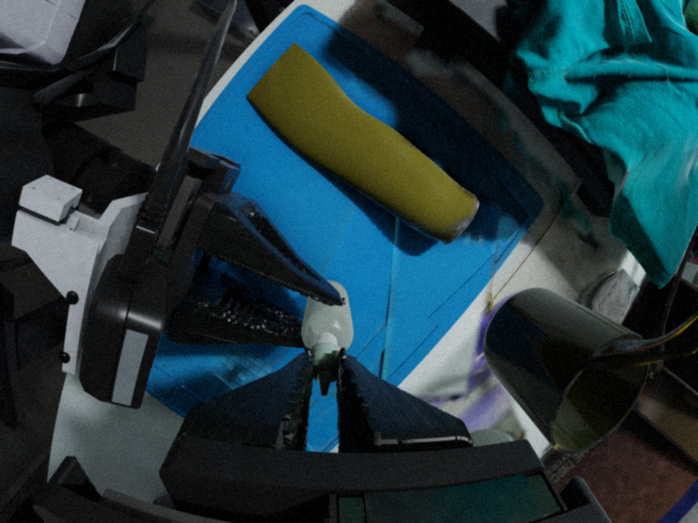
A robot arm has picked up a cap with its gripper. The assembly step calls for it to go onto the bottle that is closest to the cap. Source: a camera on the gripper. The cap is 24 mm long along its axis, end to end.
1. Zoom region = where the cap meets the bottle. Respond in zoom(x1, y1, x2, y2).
zoom(280, 310, 380, 410)
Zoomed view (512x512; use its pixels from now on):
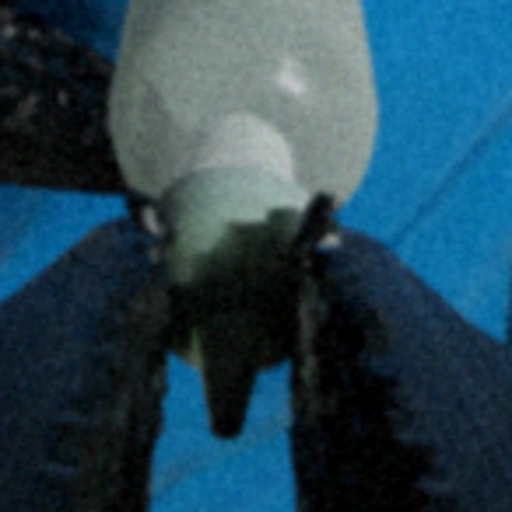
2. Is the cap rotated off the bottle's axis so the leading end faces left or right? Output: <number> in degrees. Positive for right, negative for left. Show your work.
Leading end at (234, 229)
20 mm back along its center line: (229, 393)
If it were straight, that would be at (230, 350)
The difference has a component of 0.3 px left
At about 13.16 px/mm, that's 0.3 / 13.16 = 0.0 mm
Its tail end leans asin(0.0 / 20) = 0° that way
=> 0
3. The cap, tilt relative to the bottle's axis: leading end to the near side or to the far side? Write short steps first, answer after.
If it were straight, the cap would be seen about 28° from end-on
It's seen about 41° from end-on
Its tail end leans 41 - 28 = 13° to the far side, so its leading end points to the near side
=> near side
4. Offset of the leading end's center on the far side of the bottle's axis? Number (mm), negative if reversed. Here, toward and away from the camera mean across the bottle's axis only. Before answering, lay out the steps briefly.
Leading end at (234, 229), bottle at (233, 212)
Gap along the axis ≈ 3.2 mm
Pushed straight on, it lands at (235, 211)
Its miss has a component of 0.2 px to the near side
Scale that way ≈ 9.91 px/mm
Offset = 0.2 / 9.91 = 0.0 mm
=> 0.0
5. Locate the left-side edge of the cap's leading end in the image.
(148, 224)
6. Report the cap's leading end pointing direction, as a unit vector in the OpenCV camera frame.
[-0.03, -0.41, 0.91]
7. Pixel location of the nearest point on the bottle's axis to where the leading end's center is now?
(232, 229)
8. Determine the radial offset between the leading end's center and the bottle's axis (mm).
0.2 mm
